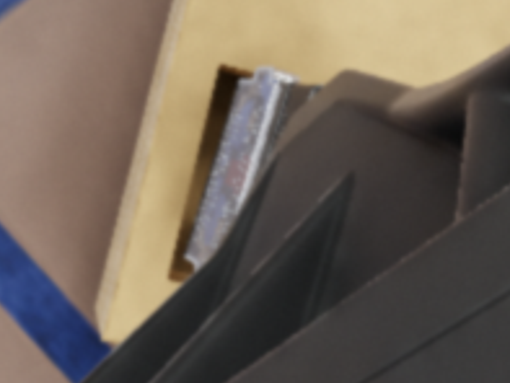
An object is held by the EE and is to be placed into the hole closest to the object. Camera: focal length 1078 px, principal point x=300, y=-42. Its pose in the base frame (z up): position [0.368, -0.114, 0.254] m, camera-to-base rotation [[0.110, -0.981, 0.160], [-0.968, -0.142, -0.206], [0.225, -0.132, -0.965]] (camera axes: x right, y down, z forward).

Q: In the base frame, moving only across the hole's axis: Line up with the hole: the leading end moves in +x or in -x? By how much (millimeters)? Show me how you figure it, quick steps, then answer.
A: Move right ≈ -0.1 mm, along [0.11, -0.99, 0.00]
Move down in the image ≈ 0.5 mm, along [-0.99, -0.11, 0.00]
x: -0.1 × 0.11 + 0.5 × -0.99 = -0.5 mm
Answer: -x, 0.5 mm
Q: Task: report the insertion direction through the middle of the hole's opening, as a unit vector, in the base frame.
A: [0.00, 0.00, -1.00]
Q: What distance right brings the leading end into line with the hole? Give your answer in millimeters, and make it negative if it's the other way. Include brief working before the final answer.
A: Leading end at x=284, y=188, hole at x=277, y=188
Gap along the axis ≈ 5.5 mm
Pushed straight in, it lands at x=277, y=186
Its miss has a component of 0.6 px right
Scale that way ≈ 5.4 px/mm
Offset = 0.6 / 5.4 = 0.1 mm
Answer: -0.1
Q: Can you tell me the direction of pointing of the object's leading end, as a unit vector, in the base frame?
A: [0.02, 0.12, -0.99]
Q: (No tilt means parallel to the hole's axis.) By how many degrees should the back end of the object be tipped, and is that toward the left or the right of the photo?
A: 7°, toward the left.
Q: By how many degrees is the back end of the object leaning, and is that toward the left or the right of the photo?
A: 7°, toward the right.
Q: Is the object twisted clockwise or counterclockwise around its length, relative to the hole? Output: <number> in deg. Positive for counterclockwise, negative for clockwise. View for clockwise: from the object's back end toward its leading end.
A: -4
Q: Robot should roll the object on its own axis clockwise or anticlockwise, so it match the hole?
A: anticlockwise
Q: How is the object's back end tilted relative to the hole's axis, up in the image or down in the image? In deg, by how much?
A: Down, 2°
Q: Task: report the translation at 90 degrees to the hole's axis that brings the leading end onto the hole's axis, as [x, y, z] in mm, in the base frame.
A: [-0.5, 0.1, 0.0]
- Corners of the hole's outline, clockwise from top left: x=219, y=63, x=380, y=103, x=335, y=314, x=166, y=279
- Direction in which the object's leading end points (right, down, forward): [-0.34, 0.10, 0.94]
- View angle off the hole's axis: 13°
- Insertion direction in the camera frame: [-0.22, 0.13, 0.97]
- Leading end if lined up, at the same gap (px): x=283, y=191
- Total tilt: 7°
